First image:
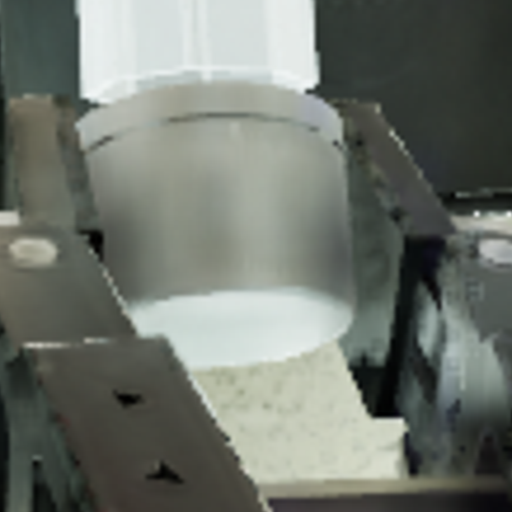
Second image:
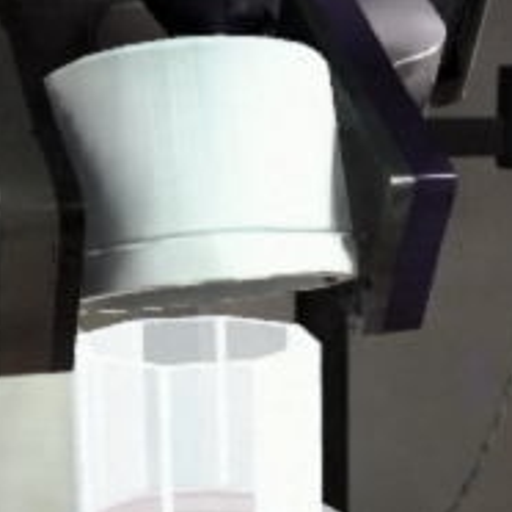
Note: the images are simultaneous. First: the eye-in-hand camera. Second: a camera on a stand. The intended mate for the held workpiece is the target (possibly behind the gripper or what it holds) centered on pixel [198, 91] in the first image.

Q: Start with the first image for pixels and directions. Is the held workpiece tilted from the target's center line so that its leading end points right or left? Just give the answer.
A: left
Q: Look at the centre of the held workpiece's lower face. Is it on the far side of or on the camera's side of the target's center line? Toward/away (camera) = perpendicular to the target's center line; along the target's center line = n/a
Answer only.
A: far side
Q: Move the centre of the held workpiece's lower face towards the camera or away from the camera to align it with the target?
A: towards
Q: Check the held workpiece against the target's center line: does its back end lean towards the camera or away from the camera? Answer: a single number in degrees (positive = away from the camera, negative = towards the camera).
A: -16
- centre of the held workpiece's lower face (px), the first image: [203, 137]
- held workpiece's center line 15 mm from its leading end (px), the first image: [213, 261]
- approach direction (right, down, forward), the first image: [-0.03, -1.00, 0.07]
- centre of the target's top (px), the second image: [193, 339]
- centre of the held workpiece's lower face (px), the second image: [206, 296]
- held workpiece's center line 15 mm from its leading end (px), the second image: [190, 152]
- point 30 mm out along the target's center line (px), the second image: [187, 46]
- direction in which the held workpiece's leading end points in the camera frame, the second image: [0.12, 0.99, -0.07]
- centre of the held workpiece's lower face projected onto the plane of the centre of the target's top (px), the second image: [207, 343]
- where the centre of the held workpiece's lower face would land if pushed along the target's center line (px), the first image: [200, 96]
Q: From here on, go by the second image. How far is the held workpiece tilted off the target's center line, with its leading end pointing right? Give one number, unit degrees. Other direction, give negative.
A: 5
